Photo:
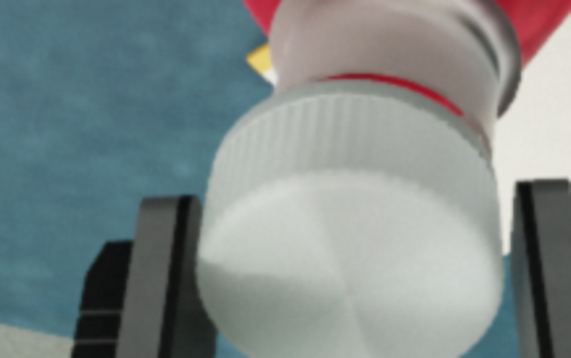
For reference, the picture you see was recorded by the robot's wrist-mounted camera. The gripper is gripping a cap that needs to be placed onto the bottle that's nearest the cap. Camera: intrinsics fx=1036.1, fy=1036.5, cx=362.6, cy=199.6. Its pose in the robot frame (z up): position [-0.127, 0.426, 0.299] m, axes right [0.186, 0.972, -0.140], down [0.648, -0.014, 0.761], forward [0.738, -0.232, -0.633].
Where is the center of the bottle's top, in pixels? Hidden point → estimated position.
(376, 154)

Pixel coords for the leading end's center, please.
(354, 196)

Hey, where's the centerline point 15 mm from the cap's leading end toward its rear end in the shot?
(351, 271)

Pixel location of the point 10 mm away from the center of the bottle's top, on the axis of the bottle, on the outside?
(367, 206)

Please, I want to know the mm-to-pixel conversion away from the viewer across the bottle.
4.5

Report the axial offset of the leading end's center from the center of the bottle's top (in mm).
9 mm

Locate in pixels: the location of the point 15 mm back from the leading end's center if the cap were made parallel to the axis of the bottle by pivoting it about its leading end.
(338, 281)

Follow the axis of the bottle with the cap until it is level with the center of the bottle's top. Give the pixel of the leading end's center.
(363, 151)

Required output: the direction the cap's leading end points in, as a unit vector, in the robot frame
[0.13, -0.15, -0.98]

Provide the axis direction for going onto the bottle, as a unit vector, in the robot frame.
[0.00, 0.00, -1.00]

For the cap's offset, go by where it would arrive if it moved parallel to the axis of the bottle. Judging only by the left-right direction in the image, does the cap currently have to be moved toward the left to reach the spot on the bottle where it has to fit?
No

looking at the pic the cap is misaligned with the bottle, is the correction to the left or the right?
to the right

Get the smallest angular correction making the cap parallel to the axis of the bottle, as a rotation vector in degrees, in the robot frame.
[9, 7, 0]

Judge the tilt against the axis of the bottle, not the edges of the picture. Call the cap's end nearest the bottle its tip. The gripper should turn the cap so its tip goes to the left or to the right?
So the tip goes to the right.

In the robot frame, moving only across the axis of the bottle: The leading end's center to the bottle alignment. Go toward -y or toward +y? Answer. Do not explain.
+y

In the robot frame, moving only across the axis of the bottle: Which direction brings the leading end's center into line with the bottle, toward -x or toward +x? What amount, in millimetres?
+x, 1 mm

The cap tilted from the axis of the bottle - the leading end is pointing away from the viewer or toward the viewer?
Away

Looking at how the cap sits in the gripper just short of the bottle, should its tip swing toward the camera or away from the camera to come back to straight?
Its tip should swing 10° toward the camera.

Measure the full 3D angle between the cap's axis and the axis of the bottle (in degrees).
11°
